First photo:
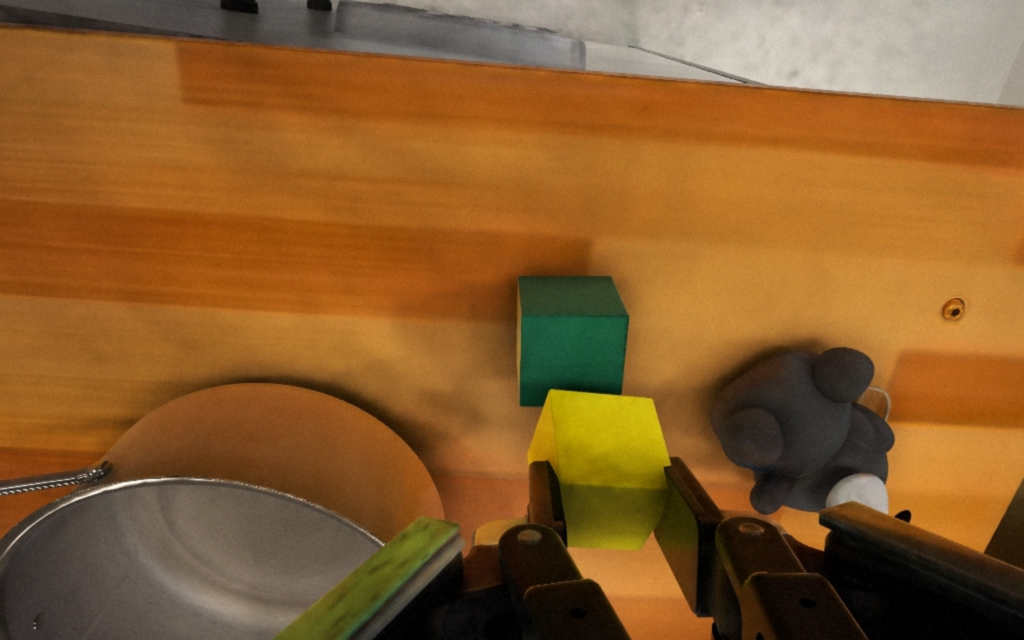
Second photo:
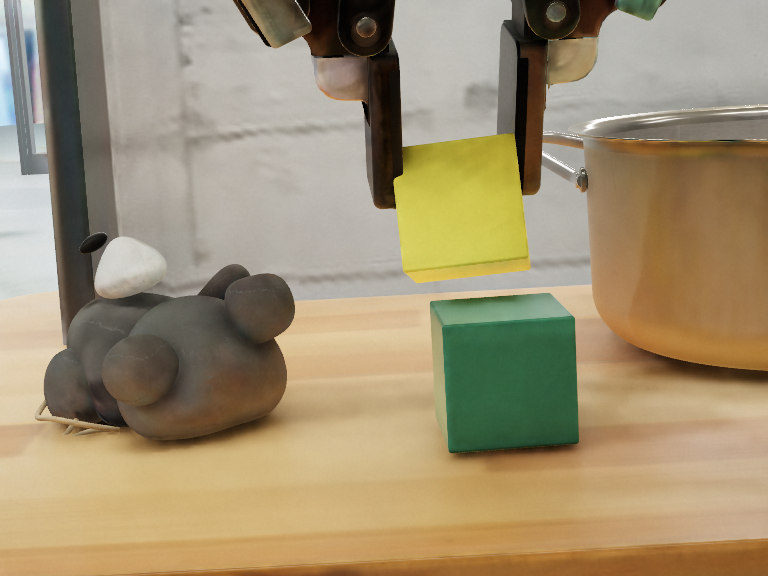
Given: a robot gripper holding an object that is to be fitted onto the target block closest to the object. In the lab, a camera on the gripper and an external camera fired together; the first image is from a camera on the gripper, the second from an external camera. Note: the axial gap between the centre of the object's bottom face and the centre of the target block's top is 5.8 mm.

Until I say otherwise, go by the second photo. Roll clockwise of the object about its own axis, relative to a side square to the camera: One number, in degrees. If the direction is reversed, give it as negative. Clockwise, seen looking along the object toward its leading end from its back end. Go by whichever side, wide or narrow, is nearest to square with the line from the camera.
3

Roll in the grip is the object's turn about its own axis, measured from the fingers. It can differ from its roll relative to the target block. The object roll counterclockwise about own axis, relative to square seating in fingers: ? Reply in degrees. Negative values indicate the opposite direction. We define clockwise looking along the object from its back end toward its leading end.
-10

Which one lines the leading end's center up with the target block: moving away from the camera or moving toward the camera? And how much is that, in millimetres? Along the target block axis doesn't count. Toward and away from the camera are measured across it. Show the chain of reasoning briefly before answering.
The second photo: leading end at [469, 271], target block at [499, 307]
The first photo: leading end at [587, 426], target block at [572, 363]
Let g be the gap along the axis, d the offset away from the second photo's camera, and s the offset to the right in the second photo
s ≈ -6.5 mm
In the second photo it looks 9.0 mm out along the axis: 0.98 g + 0.2 d = 9.0
In the first photo it looks 18.1 mm out along the axis: 0.51 g + 0.8 d - 0.31 s = 18.1
Solving: g = 5.8 mm, d = 16.4 mm
Answer: 16.4 mm toward

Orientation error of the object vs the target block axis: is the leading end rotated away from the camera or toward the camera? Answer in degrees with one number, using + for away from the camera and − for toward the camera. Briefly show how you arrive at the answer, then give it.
If it were straight, the object would be seen about 80° from end-on
It's seen about 96° from end-on
Its back end leans 96 - 80 = 16° away from the camera, so its leading end points toward the camera
Answer: -16

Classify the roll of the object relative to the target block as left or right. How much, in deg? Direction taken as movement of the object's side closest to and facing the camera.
10° left
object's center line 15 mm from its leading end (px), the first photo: [595, 471]
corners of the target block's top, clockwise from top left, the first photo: [520, 315], [630, 315], [621, 407], [518, 408]
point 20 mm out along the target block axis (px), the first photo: [581, 403]
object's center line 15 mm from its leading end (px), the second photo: [462, 209]
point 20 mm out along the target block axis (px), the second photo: [495, 220]
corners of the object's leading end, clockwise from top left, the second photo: [402, 272], [528, 258], [531, 270], [415, 283]
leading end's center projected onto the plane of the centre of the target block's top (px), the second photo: [470, 295]
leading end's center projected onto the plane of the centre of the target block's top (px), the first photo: [584, 414]

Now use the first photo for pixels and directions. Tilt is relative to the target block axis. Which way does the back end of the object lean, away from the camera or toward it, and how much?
Away from the camera, 16 degrees.

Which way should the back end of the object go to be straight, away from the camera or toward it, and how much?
Toward the camera, 16 degrees.

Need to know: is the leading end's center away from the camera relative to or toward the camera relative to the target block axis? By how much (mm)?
17.6 mm away

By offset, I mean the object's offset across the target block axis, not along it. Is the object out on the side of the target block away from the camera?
Yes
